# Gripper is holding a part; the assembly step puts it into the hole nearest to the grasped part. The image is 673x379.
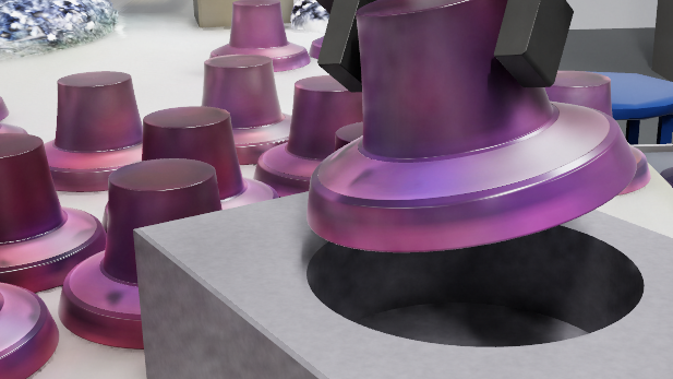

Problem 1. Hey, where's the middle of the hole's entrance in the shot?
[471, 269]
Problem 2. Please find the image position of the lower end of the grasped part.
[466, 184]
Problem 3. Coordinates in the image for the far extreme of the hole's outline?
[472, 213]
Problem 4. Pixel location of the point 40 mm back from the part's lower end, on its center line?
[437, 22]
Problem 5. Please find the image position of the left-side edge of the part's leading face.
[309, 208]
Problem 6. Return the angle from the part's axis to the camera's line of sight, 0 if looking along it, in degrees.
71°
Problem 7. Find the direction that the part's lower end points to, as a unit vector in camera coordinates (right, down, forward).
[0.21, 0.93, 0.31]
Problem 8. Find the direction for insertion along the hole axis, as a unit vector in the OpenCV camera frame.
[0.02, 0.95, 0.32]
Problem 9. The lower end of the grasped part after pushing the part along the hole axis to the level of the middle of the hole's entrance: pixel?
[464, 260]
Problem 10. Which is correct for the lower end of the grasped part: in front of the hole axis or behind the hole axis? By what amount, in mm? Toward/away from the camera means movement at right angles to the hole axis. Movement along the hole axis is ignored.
Behind, 5.3 mm
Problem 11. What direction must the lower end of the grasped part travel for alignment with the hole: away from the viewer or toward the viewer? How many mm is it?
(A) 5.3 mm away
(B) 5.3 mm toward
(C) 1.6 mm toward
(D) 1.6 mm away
B
